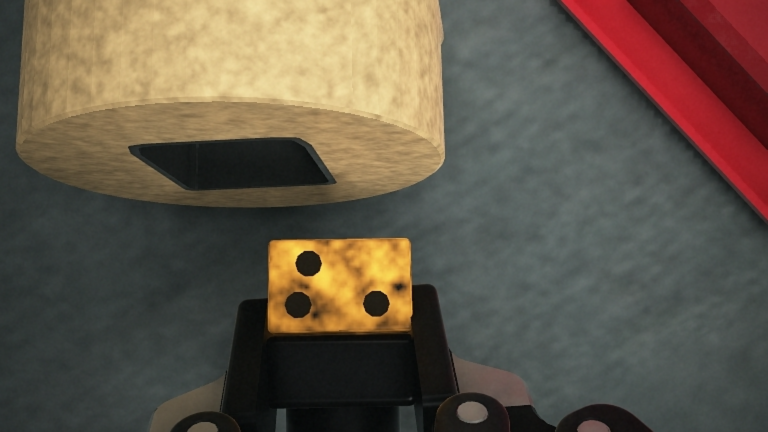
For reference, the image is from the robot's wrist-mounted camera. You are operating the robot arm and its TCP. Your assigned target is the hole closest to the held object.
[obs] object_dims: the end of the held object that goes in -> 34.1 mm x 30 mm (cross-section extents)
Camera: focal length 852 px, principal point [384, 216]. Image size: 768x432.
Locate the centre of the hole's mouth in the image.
[239, 166]
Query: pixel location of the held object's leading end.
[341, 251]
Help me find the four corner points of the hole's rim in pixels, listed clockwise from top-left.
[129, 147], [298, 138], [330, 182], [191, 189]
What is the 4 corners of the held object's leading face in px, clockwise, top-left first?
[267, 239], [410, 236], [403, 260], [283, 262]
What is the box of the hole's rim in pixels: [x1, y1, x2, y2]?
[129, 138, 330, 189]
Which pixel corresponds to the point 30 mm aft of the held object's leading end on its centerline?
[343, 393]
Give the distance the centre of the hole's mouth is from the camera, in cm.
18.9 cm
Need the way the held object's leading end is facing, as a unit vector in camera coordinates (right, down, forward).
[-0.02, -0.98, 0.19]
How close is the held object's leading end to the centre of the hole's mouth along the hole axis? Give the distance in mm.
19 mm
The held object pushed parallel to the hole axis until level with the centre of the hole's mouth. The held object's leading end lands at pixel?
[340, 164]
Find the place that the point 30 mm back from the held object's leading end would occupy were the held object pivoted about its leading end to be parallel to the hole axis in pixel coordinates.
[343, 393]
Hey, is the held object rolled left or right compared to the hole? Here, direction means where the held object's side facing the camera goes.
Right
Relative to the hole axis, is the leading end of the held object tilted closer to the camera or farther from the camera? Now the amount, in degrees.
0 degrees
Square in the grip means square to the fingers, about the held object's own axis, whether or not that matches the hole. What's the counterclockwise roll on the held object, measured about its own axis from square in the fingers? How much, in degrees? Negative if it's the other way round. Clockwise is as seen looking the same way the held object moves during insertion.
0
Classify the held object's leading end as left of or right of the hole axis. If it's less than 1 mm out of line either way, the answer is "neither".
Right
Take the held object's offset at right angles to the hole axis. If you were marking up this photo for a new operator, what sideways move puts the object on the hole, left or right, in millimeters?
Left, 22 mm
